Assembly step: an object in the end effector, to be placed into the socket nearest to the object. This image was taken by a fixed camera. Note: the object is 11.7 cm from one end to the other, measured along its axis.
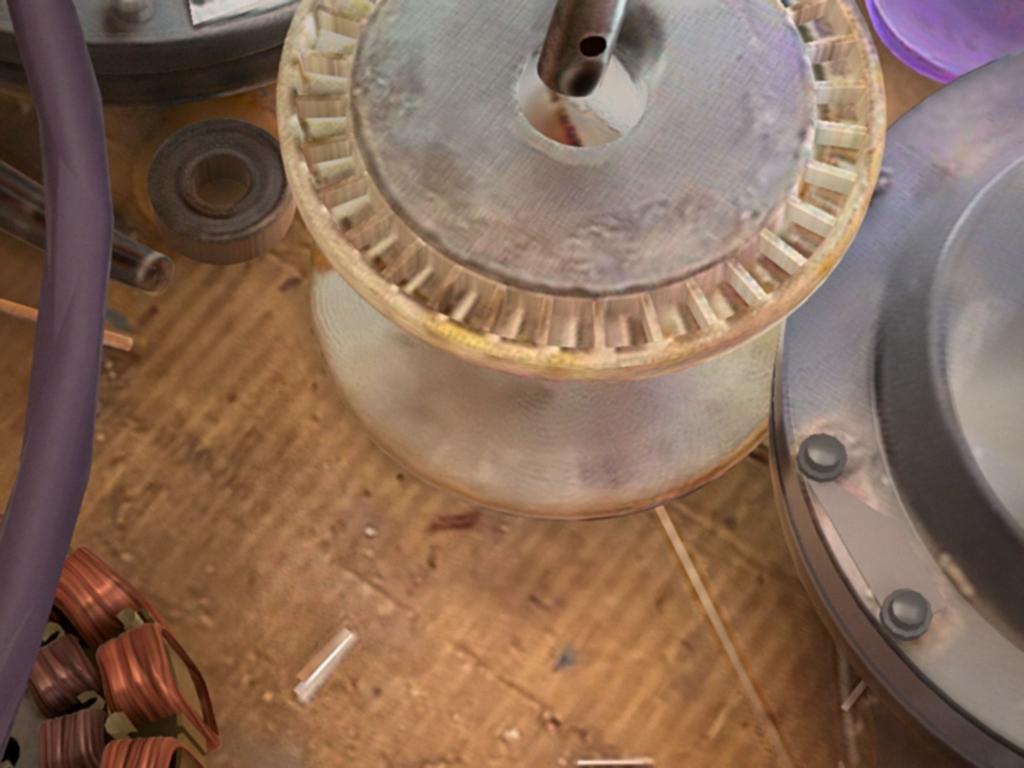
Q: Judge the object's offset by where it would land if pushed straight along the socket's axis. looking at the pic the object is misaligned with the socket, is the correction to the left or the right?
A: to the right

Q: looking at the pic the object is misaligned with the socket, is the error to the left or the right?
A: to the left

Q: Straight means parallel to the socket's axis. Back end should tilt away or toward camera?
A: toward

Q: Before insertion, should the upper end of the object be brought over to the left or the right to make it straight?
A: left

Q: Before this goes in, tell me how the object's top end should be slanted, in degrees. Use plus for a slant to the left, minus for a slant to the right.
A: +10°

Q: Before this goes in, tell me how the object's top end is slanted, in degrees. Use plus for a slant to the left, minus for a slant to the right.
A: -10°
